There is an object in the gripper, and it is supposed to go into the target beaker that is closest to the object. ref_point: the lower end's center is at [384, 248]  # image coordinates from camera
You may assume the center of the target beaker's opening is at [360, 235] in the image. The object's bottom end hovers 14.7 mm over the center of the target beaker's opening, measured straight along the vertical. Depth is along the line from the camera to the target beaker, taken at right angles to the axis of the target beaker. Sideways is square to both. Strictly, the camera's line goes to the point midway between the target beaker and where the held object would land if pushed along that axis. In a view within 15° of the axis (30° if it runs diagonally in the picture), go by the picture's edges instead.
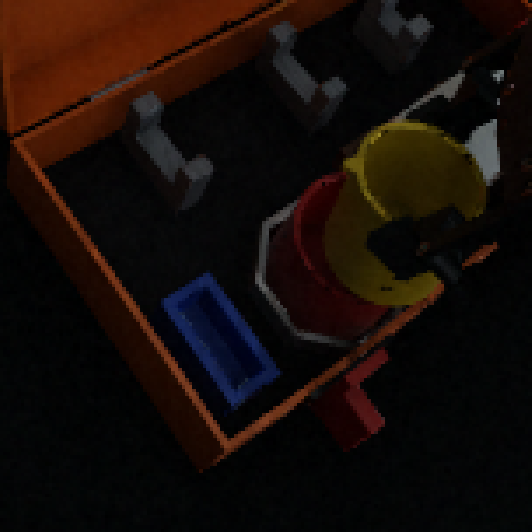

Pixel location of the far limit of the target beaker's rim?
[395, 196]
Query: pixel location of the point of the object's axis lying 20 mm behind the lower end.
[401, 217]
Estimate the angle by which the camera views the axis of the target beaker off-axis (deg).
35.7
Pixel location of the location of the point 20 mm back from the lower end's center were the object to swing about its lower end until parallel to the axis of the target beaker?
[407, 223]
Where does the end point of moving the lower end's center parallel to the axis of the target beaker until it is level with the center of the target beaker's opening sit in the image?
[369, 265]
